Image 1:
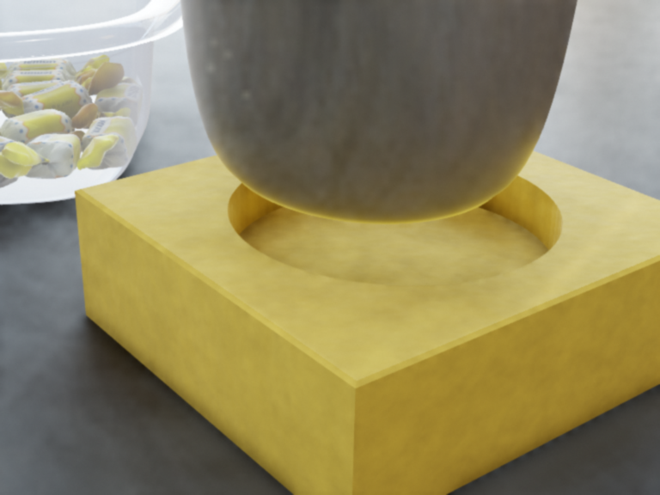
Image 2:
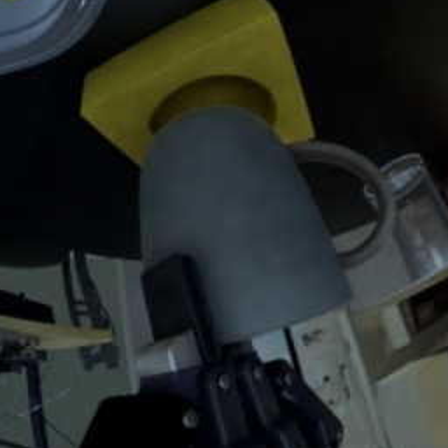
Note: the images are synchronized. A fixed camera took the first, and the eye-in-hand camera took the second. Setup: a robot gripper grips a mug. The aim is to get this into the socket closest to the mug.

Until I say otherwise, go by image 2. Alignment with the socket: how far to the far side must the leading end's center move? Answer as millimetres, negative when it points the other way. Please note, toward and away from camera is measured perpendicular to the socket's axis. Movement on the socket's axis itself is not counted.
1.7
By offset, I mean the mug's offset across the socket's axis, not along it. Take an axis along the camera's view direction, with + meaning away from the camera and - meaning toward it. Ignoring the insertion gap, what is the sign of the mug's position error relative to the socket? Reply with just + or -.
-
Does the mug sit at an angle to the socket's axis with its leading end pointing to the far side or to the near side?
Near side
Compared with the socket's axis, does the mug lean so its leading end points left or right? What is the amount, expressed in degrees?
Left, 1°
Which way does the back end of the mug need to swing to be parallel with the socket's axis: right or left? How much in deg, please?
Left, 1°
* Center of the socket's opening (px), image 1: (393, 207)
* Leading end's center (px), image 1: (366, 163)
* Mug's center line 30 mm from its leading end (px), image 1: (374, 39)
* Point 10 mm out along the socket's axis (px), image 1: (395, 168)
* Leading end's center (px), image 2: (207, 144)
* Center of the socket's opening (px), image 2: (214, 127)
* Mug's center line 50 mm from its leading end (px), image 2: (229, 224)
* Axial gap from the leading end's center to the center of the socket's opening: 11.7 mm
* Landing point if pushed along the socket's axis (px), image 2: (203, 129)
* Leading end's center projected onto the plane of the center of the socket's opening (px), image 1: (364, 209)
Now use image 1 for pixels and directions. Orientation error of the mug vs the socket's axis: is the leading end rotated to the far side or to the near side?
Far side
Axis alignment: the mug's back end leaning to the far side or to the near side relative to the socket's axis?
Near side
